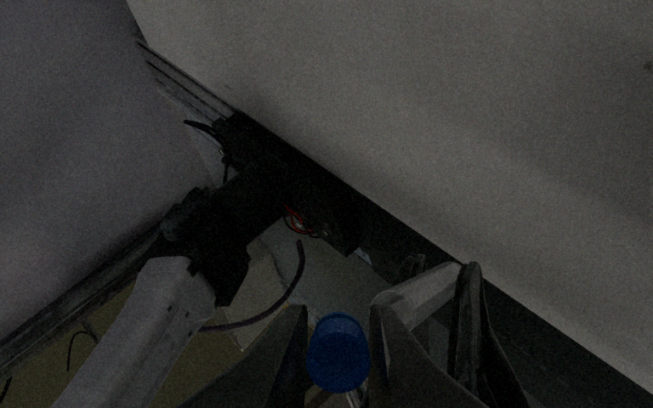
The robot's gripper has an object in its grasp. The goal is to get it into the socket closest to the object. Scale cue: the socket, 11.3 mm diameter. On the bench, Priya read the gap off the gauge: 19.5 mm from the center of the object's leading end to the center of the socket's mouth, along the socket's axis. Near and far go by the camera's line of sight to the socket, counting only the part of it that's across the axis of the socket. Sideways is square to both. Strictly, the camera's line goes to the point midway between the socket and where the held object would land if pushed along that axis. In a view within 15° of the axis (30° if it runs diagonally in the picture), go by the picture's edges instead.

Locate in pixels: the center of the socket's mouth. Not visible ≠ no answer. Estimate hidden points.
[392, 313]
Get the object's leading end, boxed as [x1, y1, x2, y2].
[314, 309, 362, 355]
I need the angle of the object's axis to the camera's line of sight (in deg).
21°
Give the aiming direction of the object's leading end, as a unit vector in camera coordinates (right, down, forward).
[0.02, -0.16, 0.99]
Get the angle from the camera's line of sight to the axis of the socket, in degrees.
20°
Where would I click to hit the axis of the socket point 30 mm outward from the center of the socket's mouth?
[350, 340]
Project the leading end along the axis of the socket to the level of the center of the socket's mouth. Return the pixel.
[366, 316]
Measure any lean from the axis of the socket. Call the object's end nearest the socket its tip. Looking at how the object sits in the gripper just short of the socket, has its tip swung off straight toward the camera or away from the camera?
Its tip has swung 14° away from the camera.
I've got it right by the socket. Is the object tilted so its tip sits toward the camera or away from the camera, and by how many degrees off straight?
Tip away from the camera, 14°
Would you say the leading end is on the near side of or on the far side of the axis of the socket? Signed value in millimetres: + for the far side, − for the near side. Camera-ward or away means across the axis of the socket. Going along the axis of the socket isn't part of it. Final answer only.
6.3
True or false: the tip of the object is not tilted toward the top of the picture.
False
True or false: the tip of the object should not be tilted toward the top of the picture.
True
